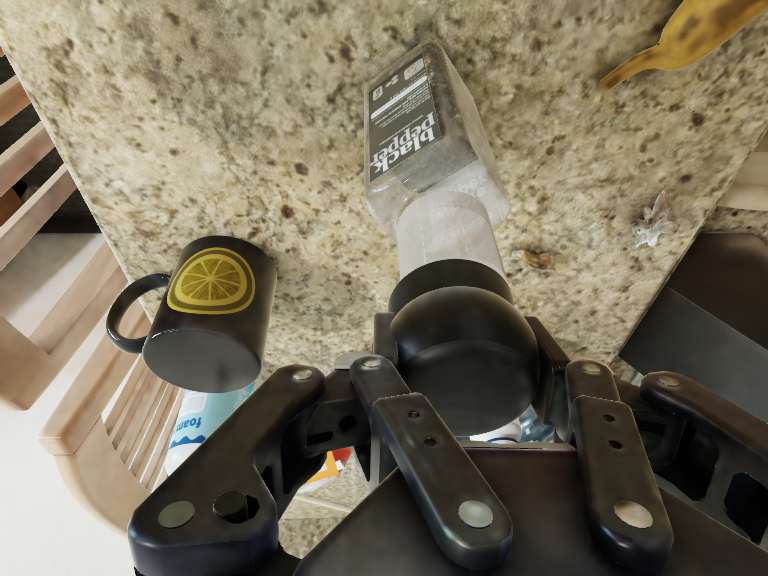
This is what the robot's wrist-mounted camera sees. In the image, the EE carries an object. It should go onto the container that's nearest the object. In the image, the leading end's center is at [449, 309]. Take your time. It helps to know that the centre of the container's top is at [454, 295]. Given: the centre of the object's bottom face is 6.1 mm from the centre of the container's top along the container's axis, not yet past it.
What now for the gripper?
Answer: Tilt the object's tail end 9° away from the camera, pivoting on its leading end. Move the object 3 mm right. Then slide it straight on.
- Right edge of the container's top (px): [509, 286]
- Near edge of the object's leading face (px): [440, 259]
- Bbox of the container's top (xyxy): [401, 257, 508, 328]
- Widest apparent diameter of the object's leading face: 125 px
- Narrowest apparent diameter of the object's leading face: 93 px
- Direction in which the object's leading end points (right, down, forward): [0.00, -0.62, 0.78]
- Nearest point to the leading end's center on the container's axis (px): [456, 307]
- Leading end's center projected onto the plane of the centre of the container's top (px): [447, 297]
